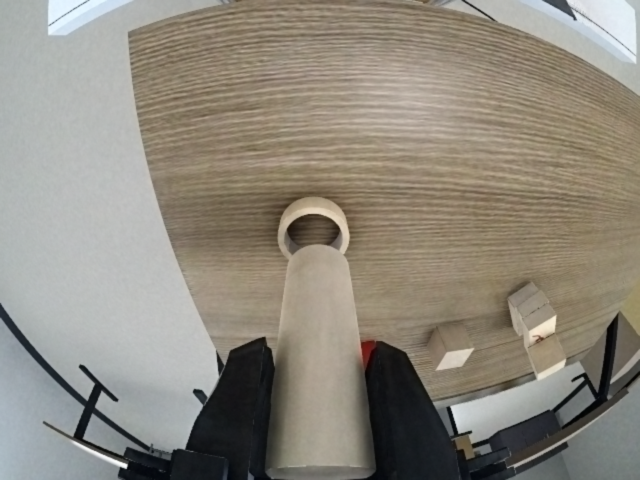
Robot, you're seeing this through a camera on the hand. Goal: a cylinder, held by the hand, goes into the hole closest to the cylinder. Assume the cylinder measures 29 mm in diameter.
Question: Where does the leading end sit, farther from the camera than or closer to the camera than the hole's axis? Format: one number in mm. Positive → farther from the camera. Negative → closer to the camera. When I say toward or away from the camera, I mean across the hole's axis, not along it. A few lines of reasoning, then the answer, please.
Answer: Leading end at (318, 270), hole at (313, 239)
Gap along the axis ≈ 29.7 mm
Pushed straight in, it lands at (317, 237)
Its miss has a component of 2.9 px closer to the camera
Scale that way ≈ 1.51 px/mm
Offset = 2.9 / 1.51 = 1.9 mm
Answer: -1.9
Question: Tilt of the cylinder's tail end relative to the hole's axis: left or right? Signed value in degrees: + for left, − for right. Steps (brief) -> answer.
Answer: Leading end at (318, 270)
50 mm back along its center line: (318, 359)
If it were straight, that would be at (321, 361)
The difference has a component of 2.1 px left
At about 2.98 px/mm, that's 2.1 / 2.98 = 0.7 mm
Its tail end leans asin(0.7 / 50) = 1° that way, so its leading end points right
Answer: 1
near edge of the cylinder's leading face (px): (317, 244)
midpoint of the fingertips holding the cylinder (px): (319, 361)
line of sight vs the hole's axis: 32°
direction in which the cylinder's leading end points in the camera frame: [-0.01, -0.51, 0.86]
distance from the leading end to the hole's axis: 2.8 mm
